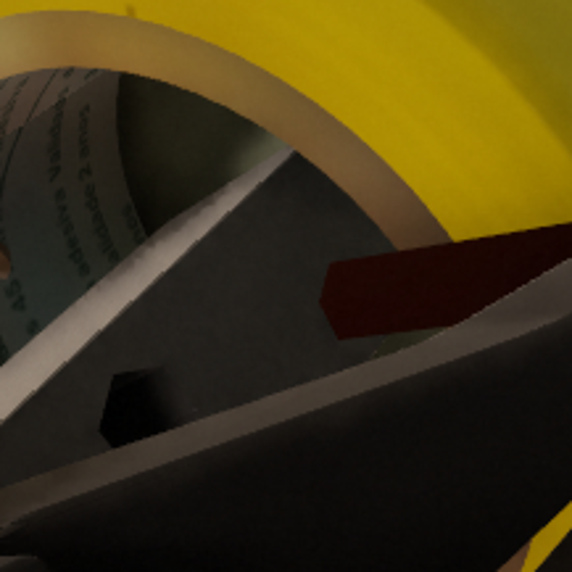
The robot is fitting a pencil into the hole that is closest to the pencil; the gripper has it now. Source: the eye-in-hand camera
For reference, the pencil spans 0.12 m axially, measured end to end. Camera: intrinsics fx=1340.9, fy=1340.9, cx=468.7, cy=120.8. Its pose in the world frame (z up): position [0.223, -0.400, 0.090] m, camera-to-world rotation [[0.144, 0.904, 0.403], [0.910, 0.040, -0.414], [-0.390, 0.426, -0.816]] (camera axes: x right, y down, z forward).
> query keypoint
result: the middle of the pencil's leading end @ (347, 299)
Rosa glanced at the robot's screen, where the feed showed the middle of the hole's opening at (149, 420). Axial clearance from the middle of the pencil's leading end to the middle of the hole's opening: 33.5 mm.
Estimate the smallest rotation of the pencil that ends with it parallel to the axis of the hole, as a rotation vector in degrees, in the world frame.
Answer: [-4, -2, 13]
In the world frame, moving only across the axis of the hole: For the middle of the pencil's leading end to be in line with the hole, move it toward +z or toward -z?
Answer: -z
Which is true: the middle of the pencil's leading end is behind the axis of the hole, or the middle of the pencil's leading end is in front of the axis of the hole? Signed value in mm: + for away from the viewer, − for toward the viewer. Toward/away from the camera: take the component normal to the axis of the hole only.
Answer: -2.4
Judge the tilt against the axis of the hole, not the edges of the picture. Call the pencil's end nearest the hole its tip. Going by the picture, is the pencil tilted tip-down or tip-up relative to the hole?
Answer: tip-up
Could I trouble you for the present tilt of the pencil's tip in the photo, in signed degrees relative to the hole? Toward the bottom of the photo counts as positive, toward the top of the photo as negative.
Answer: -14°
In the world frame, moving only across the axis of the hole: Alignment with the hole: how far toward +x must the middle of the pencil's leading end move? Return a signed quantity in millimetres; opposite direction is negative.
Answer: 2.0
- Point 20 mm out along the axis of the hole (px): (275, 357)
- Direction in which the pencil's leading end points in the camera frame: [-0.80, 0.18, 0.57]
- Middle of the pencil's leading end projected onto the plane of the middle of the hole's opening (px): (125, 414)
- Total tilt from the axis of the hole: 14°
